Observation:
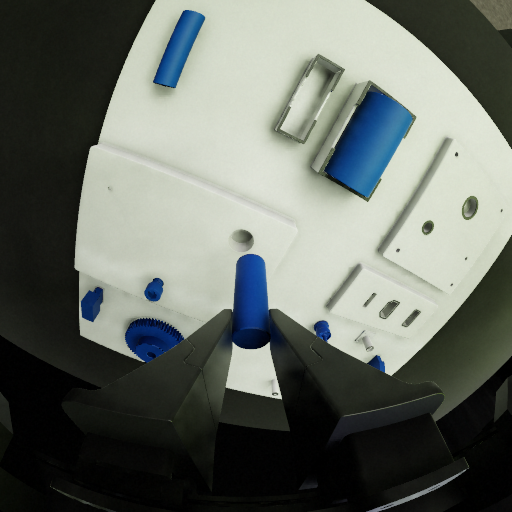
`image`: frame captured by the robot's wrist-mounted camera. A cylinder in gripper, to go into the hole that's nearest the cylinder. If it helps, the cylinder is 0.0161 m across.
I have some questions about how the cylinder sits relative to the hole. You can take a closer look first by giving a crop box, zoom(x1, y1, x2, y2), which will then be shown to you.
zoom(160, 200, 320, 360)
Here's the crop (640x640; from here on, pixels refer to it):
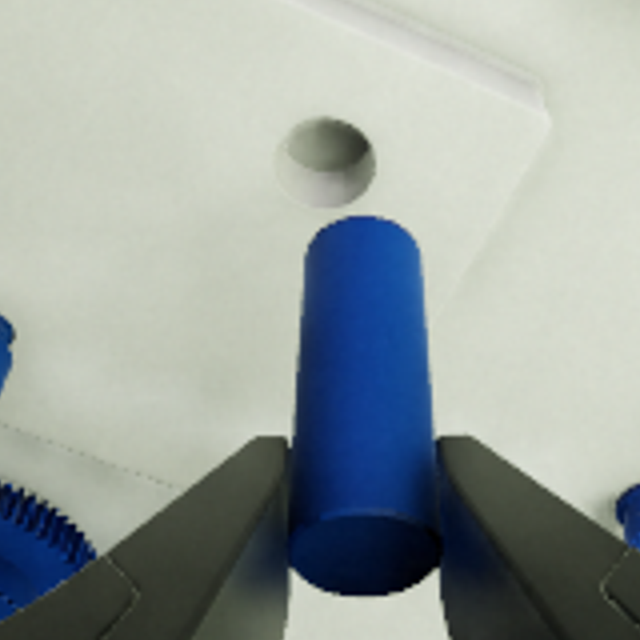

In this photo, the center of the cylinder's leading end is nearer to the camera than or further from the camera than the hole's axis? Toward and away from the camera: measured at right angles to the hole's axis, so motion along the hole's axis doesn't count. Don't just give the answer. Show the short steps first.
Leading end at (363, 260), hole at (324, 164)
Gap along the axis ≈ 32.3 mm
Pushed straight in, it lands at (363, 156)
Its miss has a component of 9.6 px nearer to the camera
Scale that way ≈ 5.44 px/mm
Offset = 9.6 / 5.44 = 1.8 mm
Answer: Nearer

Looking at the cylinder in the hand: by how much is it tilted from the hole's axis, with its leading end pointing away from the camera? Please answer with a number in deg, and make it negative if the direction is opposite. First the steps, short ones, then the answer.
Leading end at (363, 260)
30 mm back along its center line: (363, 422)
If it were straight, that would be at (363, 400)
The difference has a component of 22.4 px further from the camera
At about 6.67 px/mm, that's 22.4 / 6.67 = 3.4 mm
Its back end leans asin(3.4 / 30) = 7° that way, so its leading end points nearer to the camera
Answer: -7

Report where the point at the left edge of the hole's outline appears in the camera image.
(273, 163)

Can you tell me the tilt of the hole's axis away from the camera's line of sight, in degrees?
27

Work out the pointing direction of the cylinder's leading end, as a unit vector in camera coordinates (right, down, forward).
[-0.02, -0.59, 0.81]

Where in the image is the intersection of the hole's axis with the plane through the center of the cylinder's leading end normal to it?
(316, 269)
